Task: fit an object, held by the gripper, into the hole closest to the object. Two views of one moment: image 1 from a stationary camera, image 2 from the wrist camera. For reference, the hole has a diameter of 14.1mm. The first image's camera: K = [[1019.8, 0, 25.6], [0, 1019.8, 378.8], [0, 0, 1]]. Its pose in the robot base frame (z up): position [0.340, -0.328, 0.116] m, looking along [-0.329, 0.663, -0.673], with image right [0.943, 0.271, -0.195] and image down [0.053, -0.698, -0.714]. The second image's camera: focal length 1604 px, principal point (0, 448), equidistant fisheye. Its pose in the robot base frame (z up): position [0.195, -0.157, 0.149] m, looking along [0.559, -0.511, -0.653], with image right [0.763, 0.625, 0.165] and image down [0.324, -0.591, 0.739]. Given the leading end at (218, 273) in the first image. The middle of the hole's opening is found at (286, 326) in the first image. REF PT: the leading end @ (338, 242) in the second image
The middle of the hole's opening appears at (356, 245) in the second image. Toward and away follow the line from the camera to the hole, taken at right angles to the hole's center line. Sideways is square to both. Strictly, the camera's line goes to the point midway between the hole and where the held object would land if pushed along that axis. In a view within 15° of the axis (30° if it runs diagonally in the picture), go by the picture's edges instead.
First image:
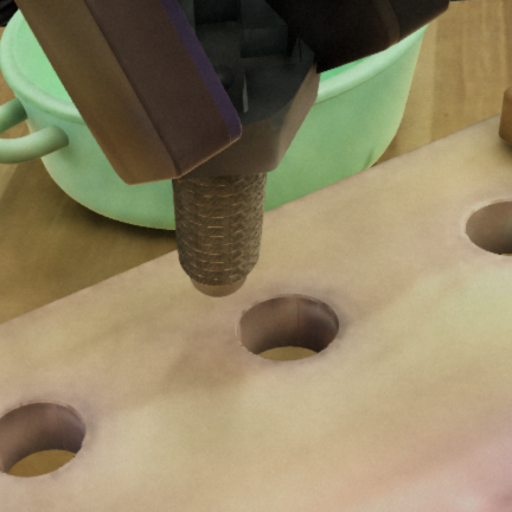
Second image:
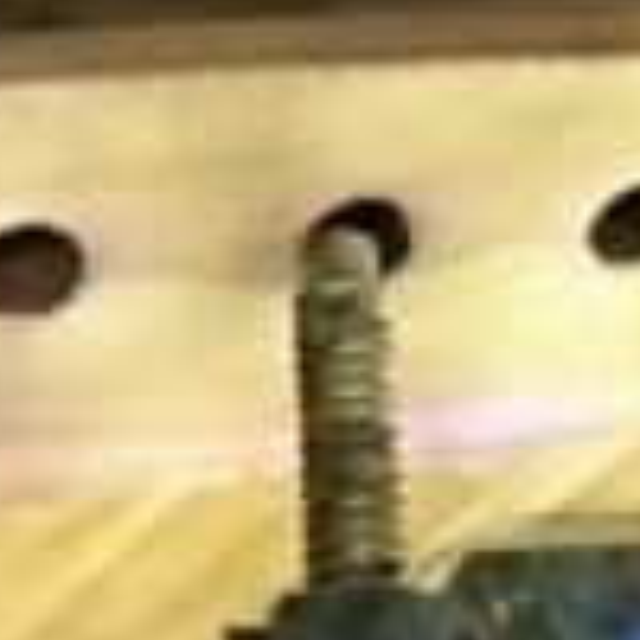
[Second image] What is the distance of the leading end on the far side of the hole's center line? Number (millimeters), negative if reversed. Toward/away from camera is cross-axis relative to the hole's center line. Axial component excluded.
-9.9
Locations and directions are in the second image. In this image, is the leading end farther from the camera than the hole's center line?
no
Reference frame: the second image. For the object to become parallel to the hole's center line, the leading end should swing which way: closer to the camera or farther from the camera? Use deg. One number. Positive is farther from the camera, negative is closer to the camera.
17
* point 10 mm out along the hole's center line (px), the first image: (284, 272)
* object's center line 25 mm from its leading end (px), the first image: (218, 185)
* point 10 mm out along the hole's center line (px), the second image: (382, 301)
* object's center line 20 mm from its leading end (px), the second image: (347, 408)
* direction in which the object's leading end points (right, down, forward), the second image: [0.02, -0.95, 0.30]
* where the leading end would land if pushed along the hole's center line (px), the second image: (318, 198)
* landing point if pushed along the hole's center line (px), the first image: (221, 313)
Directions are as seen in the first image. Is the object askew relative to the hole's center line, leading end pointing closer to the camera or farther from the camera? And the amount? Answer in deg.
26° farther
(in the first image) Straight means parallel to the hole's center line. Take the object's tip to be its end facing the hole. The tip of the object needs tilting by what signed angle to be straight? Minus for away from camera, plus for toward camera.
+26°
